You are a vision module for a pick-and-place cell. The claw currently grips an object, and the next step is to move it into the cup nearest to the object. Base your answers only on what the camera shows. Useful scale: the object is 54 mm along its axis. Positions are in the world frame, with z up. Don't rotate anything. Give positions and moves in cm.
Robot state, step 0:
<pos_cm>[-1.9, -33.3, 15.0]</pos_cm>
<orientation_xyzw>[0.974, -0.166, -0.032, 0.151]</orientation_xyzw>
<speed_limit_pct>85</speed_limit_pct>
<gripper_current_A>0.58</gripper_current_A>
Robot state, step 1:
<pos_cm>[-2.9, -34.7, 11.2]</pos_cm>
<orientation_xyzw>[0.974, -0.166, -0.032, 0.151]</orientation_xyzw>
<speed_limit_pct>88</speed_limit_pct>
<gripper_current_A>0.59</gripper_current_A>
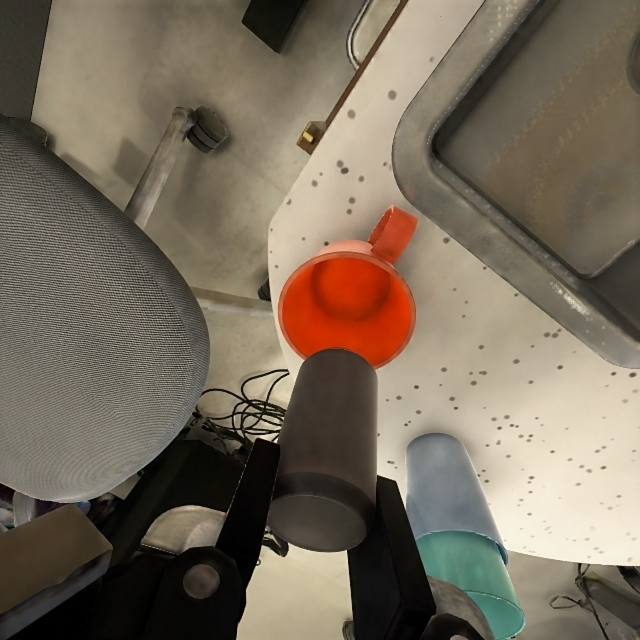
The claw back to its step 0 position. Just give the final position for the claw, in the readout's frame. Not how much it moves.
[-1.9, -33.3, 15.0]
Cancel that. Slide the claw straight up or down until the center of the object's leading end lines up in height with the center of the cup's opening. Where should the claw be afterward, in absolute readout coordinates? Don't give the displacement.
[-2.9, -34.7, 8.1]
